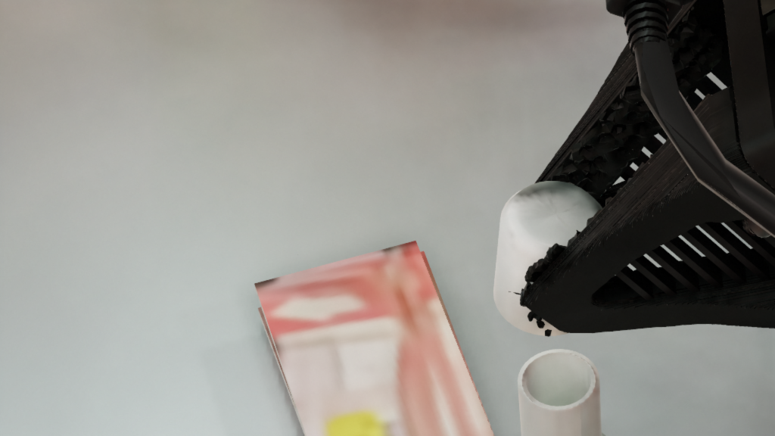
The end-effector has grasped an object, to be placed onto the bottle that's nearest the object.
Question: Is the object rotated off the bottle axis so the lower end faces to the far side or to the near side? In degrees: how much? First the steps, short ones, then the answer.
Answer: If it were straight, the object would be seen about 41° from end-on
It's seen about 40° from end-on
Its upper end leans 41 - 40 = 1° to the near side, so its lower end points to the far side
Final answer: far side, 1°
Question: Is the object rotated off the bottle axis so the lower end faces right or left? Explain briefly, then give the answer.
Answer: Lower end at (546, 295)
20 mm back along its center line: (552, 236)
If it were straight, that would be at (542, 235)
The difference has a component of 10.1 px right
At about 4.58 px/mm, that's 10.1 / 4.58 = 2.2 mm
Its upper end leans asin(2.2 / 20) = 6° that way, so its lower end points left
Final answer: left
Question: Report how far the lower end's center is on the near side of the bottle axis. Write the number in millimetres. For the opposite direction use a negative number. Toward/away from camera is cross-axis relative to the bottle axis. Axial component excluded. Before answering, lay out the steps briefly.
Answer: Lower end at (546, 295), bottle at (558, 380)
Gap along the axis ≈ 26.5 mm
Pushed straight on, it lands at (550, 370)
Its miss has a component of 11.2 px to the far side
Scale that way ≈ 3.39 px/mm
Offset = 11.2 / 3.39 = 3.3 mm
Final answer: -3.3
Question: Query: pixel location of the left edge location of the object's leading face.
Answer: (493, 294)
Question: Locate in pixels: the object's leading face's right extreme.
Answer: (598, 296)
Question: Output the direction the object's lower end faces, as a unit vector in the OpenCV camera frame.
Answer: [-0.03, 0.66, 0.75]
